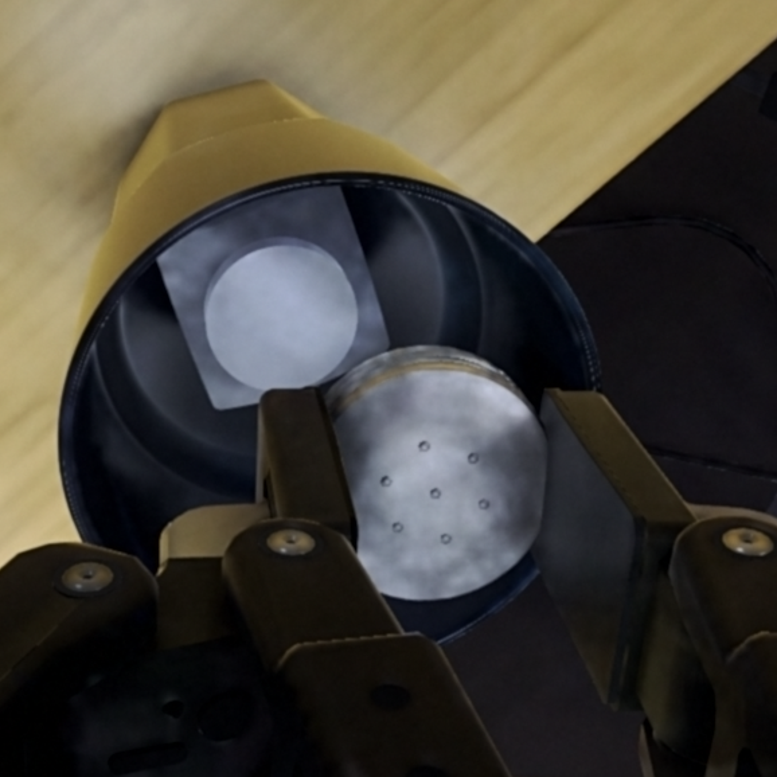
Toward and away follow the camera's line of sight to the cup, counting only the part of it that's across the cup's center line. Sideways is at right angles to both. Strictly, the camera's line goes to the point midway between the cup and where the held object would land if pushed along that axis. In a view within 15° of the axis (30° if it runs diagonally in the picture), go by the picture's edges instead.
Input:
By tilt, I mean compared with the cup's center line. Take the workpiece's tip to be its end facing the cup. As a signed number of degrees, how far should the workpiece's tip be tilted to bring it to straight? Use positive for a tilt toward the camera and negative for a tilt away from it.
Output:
+6°
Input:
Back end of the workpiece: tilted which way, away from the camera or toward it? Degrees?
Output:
Toward the camera, 6°
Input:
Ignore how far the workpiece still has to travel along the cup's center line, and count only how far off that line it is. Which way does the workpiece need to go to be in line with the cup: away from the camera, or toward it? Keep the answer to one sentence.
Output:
It needs to go away from the camera.
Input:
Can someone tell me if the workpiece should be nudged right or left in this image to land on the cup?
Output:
It should be nudged left.
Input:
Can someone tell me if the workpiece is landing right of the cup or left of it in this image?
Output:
It's landing right of it.
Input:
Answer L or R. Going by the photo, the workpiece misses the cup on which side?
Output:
R
